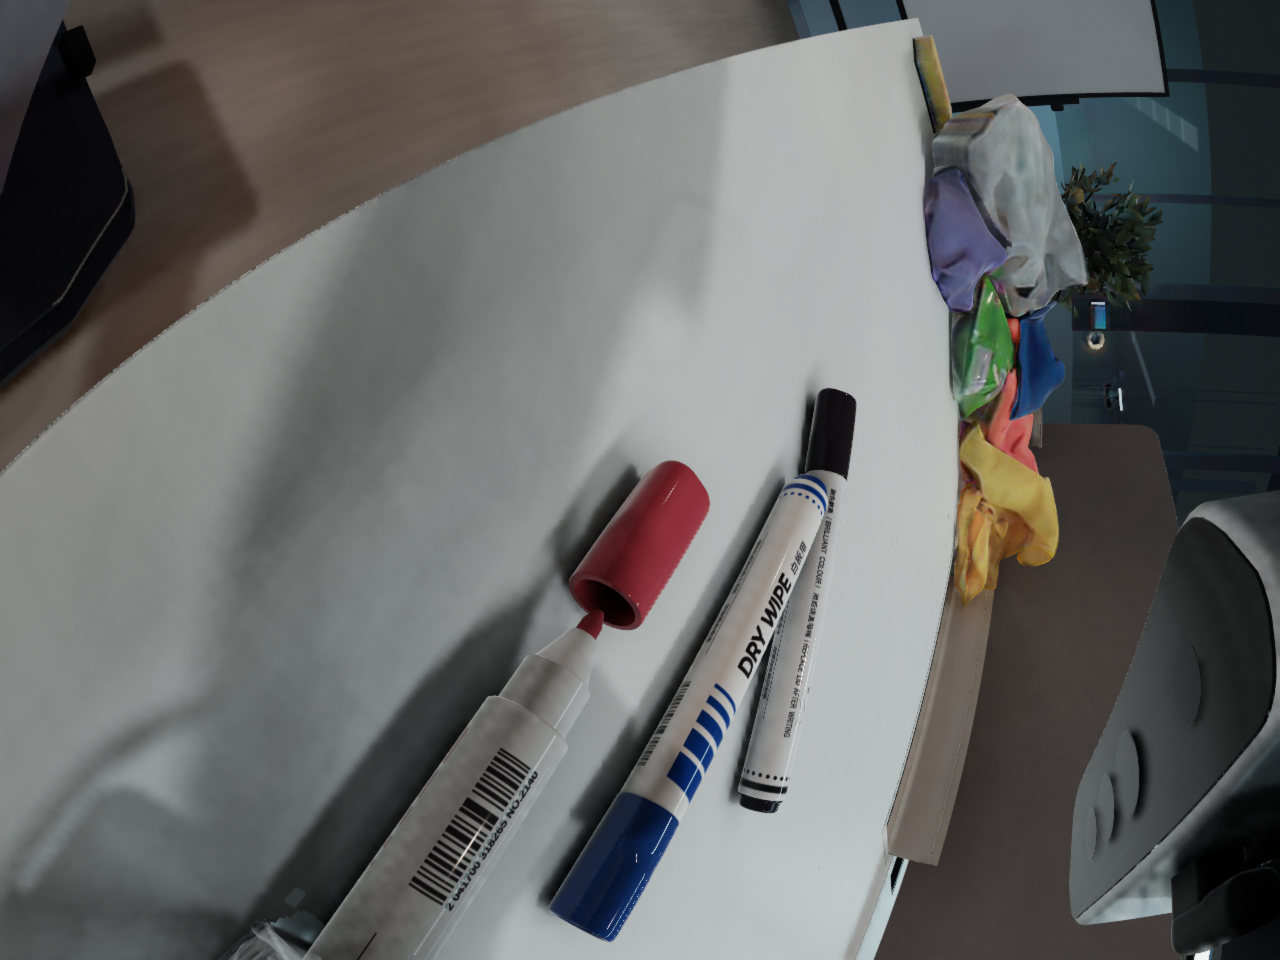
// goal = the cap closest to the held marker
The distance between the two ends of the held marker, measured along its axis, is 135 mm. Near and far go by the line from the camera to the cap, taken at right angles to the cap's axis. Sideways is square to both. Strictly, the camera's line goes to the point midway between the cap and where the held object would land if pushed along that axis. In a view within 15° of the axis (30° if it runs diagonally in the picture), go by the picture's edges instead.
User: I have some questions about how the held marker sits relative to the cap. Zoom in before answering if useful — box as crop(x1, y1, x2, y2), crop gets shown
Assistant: crop(460, 500, 730, 770)
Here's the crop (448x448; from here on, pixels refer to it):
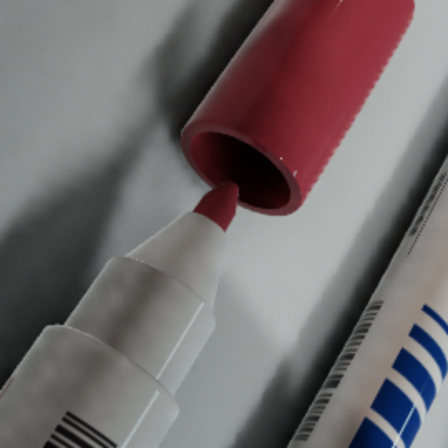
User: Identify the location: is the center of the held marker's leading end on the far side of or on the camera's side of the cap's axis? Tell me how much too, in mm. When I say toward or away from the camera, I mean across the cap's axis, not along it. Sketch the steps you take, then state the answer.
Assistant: Leading end at (233, 183), cap at (239, 171)
Gap along the axis ≈ 2.9 mm
Pushed straight in, it lands at (247, 163)
Its miss has a component of 11.2 px towards the camera
Scale that way ≈ 4.47 px/mm
Offset = 11.2 / 4.47 = 2.5 mm
Answer: Camera's side, 2.5 mm
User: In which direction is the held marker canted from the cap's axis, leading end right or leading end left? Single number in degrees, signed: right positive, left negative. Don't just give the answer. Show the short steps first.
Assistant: Leading end at (233, 183)
20 mm back along its center line: (131, 340)
If it were straight, that would be at (129, 338)
The difference has a component of 2.8 px right
At about 10.69 px/mm, that's 2.8 / 10.69 = 0.3 mm
Its back end leans asin(0.3 / 20) = 1° that way, so its leading end points left
Answer: -1
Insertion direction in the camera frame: [0.46, -0.63, 0.63]
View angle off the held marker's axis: 63 deg
